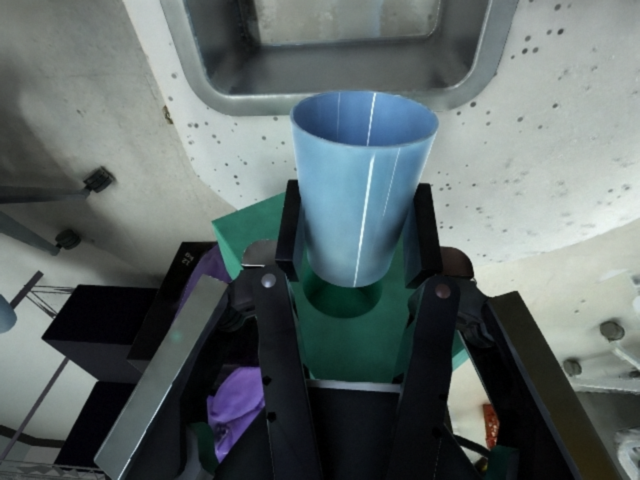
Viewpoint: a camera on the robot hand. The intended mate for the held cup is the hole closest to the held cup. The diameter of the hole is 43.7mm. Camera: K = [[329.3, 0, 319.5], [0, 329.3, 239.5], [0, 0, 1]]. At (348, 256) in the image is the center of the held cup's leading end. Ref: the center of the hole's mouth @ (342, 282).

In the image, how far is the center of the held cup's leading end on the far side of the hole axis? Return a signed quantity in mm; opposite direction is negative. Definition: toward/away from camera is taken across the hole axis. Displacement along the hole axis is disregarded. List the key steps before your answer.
Leading end at (348, 256), hole at (342, 282)
Gap along the axis ≈ 31.0 mm
Pushed straight in, it lands at (344, 294)
Its miss has a component of 11.3 px to the near side
Scale that way ≈ 1.54 px/mm
Offset = 11.3 / 1.54 = 7.3 mm
Answer: -7.3
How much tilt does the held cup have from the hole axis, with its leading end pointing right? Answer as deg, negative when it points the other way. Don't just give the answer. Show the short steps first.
Leading end at (348, 256)
50 mm back along its center line: (358, 158)
If it were straight, that would be at (359, 165)
The difference has a component of 1.8 px left
At about 2.82 px/mm, that's 1.8 / 2.82 = 0.6 mm
Its tail end leans asin(0.6 / 50) = 1° that way, so its leading end points right
Answer: 1
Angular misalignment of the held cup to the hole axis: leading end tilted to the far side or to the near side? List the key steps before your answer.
If it were straight, the held cup would be seen about 40° from end-on
It's seen about 46° from end-on
Its tail end leans 46 - 40 = 6° to the far side, so its leading end points to the near side
Answer: near side
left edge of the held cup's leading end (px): (307, 252)
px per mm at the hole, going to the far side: 1.5
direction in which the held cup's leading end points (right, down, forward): [-0.01, 0.75, 0.67]
